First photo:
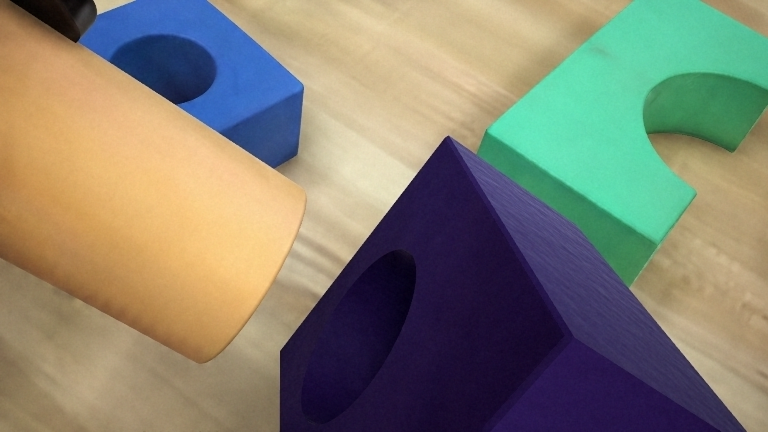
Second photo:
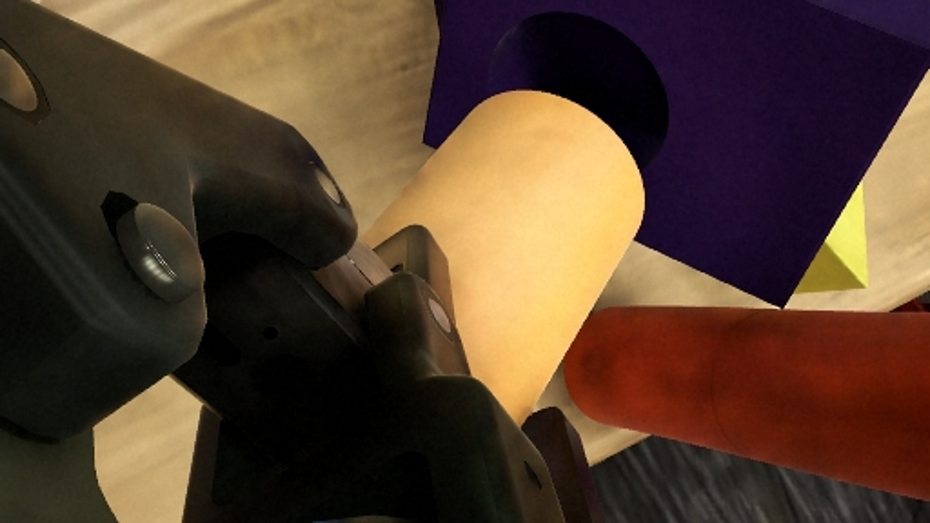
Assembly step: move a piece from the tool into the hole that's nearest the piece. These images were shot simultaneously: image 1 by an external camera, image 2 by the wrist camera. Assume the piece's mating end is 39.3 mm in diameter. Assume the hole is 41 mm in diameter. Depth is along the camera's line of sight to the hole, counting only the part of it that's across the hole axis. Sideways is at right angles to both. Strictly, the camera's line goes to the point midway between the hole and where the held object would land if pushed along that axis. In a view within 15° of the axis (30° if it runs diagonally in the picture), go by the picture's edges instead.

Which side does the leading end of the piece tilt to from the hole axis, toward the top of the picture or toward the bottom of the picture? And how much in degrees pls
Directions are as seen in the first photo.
0 deg
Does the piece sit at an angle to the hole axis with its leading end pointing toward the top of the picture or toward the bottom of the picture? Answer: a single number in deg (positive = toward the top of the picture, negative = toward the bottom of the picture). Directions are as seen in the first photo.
0
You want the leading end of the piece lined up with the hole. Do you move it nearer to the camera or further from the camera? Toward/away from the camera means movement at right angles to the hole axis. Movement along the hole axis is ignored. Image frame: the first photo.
further
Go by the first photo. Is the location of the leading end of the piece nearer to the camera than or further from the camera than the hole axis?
nearer
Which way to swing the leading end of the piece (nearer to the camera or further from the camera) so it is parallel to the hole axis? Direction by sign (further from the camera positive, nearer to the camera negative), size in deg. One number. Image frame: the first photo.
1
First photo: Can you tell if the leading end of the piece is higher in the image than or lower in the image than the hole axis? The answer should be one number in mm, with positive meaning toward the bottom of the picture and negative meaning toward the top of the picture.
0
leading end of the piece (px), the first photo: (252, 274)
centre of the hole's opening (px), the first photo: (356, 333)
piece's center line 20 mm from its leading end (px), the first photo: (160, 221)
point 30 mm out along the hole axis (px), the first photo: (234, 263)
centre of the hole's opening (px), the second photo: (575, 102)
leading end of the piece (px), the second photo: (548, 178)
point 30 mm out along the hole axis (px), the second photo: (515, 184)
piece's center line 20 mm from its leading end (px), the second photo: (502, 242)
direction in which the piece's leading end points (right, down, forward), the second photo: [0.46, -0.61, 0.65]
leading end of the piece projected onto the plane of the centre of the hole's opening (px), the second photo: (600, 104)
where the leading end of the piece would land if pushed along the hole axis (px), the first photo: (364, 339)
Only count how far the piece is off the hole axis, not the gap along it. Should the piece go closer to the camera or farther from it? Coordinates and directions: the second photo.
Farther
